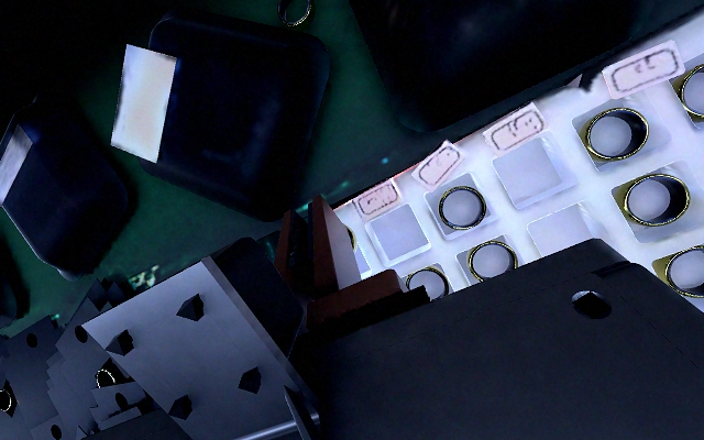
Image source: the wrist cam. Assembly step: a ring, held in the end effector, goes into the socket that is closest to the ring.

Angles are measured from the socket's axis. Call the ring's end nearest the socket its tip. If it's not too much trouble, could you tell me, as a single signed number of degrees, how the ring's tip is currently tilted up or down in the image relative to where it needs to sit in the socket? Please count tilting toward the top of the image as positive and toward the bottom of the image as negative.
-10°
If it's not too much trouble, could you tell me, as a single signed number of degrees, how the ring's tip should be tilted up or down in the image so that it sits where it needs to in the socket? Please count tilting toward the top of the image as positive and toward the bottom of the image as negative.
+10°
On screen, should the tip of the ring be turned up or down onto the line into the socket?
up
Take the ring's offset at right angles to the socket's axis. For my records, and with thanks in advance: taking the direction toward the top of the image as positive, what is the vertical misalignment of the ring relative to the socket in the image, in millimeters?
+11.5 mm
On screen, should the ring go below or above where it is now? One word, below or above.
below
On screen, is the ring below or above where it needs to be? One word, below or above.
above
